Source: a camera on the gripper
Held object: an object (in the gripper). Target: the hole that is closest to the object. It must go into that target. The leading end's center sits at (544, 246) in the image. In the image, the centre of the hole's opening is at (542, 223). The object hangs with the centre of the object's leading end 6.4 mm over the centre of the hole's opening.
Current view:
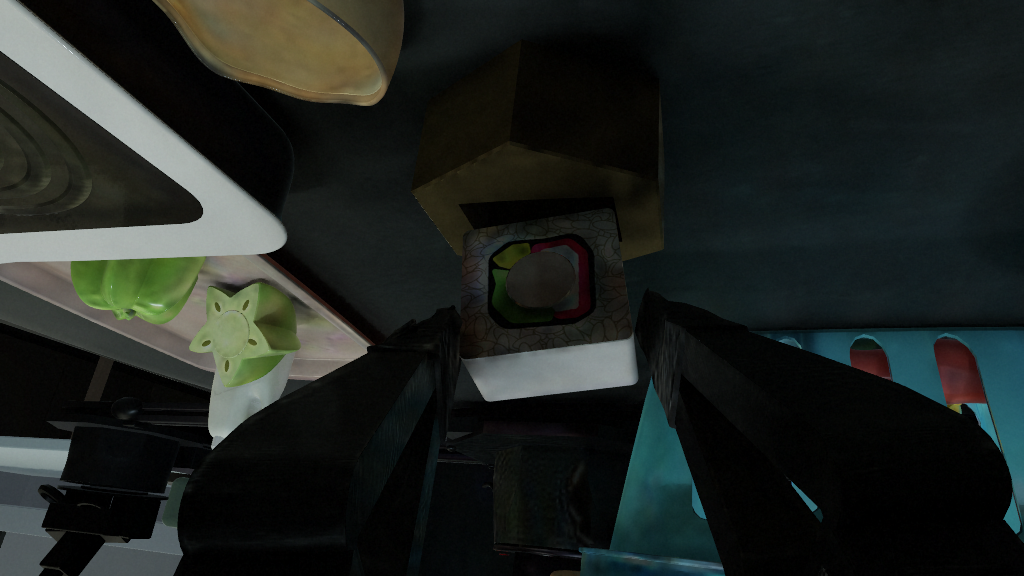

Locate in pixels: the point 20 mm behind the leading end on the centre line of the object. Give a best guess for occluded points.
(548, 311)
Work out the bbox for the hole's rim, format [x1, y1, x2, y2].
[457, 195, 622, 246]
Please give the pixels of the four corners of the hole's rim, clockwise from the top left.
(457, 203), (613, 195), (622, 242), (484, 246)
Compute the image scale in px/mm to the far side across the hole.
1.9
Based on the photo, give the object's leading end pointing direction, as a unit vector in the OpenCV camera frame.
[-0.02, -0.81, 0.59]
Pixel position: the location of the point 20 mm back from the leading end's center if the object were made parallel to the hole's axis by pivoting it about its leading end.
(537, 319)
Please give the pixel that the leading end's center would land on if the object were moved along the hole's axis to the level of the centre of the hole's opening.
(546, 224)
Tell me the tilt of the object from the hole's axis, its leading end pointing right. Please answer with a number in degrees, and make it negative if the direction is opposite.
-7
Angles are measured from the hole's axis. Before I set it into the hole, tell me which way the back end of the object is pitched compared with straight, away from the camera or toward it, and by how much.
Toward the camera by 13°
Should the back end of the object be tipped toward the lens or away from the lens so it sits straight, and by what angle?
Away from the lens, 13°
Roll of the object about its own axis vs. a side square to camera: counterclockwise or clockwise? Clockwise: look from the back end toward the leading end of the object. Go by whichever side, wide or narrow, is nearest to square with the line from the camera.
Counterclockwise
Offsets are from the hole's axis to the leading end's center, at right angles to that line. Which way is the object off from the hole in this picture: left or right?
right
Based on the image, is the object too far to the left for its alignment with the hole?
No
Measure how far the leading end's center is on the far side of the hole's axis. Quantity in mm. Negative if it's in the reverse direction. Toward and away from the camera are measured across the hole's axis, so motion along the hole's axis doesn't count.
0
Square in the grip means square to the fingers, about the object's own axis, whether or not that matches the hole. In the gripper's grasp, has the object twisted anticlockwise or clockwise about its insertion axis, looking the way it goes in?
Anticlockwise
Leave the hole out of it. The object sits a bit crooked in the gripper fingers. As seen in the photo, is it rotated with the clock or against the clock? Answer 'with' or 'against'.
against
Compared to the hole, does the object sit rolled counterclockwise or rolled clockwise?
Clockwise
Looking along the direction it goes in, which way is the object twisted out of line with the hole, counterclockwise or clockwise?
It's twisted 2° clockwise out of line.
